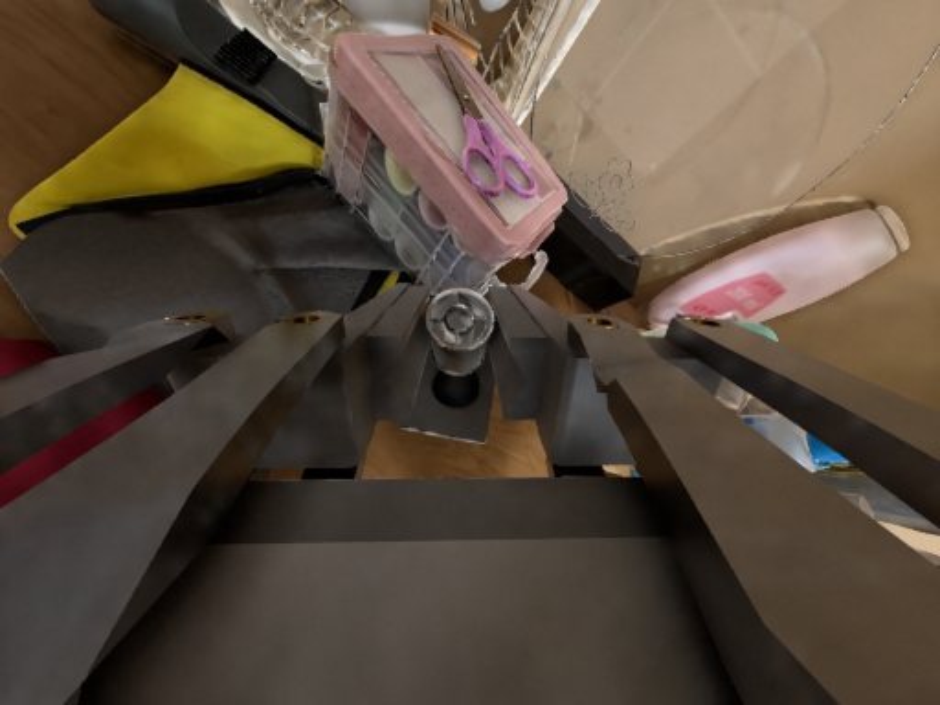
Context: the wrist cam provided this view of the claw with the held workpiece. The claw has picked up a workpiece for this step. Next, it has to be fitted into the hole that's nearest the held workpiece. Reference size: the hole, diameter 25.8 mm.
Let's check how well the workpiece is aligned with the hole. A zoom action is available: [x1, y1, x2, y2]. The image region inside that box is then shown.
[350, 270, 540, 460]
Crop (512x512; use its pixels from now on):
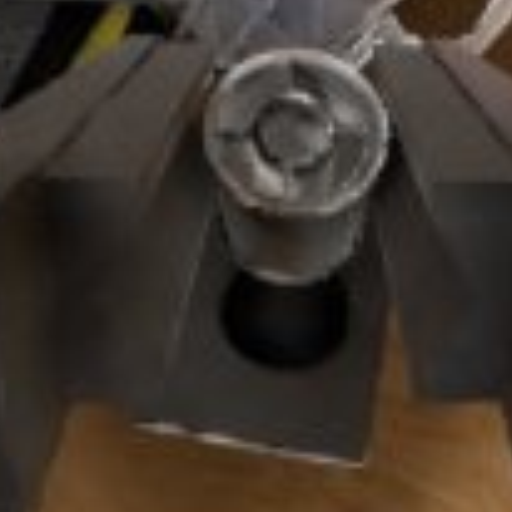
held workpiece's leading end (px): (291, 214)
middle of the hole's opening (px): (286, 300)
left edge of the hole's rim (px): (215, 299)
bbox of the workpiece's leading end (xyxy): [217, 147, 365, 285]
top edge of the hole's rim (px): (287, 234)
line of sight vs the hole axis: 12°
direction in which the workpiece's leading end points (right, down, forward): [-0.05, 0.33, 0.94]
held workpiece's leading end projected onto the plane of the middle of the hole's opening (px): (291, 239)
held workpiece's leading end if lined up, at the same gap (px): (285, 281)
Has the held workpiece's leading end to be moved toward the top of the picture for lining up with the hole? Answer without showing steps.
no
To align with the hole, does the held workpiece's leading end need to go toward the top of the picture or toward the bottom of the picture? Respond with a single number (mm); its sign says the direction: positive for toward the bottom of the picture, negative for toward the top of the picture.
+11.8
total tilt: 1°
